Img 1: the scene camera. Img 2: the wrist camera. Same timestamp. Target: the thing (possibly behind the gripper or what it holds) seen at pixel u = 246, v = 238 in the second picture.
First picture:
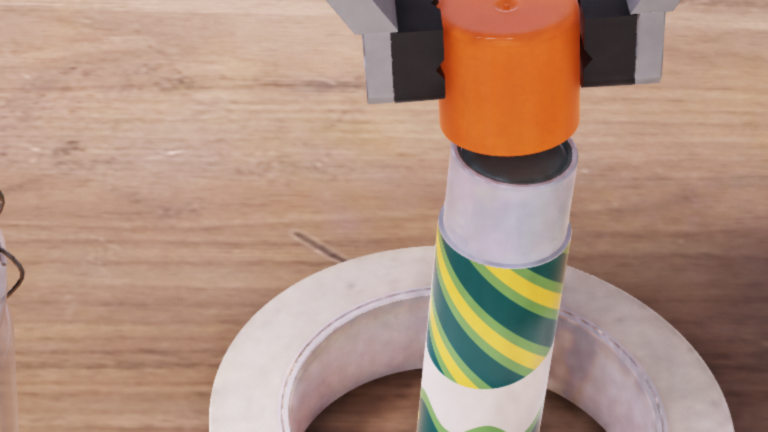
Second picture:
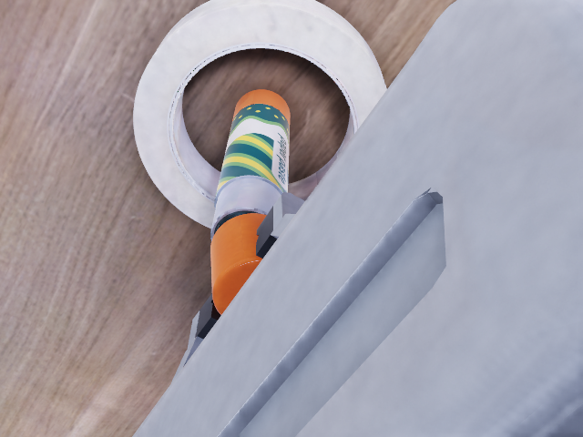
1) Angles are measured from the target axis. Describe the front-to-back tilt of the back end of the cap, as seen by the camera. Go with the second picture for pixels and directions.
Leaning toward the camera
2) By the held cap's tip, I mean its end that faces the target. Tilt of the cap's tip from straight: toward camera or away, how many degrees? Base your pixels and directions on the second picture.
Away, 4°
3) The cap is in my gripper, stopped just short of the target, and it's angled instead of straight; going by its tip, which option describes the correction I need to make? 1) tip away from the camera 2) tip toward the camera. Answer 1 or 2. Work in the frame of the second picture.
2
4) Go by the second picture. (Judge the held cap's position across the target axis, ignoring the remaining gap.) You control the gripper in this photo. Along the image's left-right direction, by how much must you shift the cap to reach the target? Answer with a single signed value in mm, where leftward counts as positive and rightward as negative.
+2 mm
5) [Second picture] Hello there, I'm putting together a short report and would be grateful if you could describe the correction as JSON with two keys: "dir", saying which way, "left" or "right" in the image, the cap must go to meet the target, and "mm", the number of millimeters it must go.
{"dir": "left", "mm": 2}
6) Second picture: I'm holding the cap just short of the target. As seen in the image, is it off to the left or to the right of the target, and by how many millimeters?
To the right, 2 mm
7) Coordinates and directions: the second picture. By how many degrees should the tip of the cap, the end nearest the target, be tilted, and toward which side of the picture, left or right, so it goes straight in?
8° to the right
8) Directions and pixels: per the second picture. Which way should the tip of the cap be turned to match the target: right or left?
Right
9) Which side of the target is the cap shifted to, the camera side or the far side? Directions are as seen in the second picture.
The camera side, 1 mm.
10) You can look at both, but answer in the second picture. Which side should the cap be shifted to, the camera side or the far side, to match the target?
The far side, 1 mm.
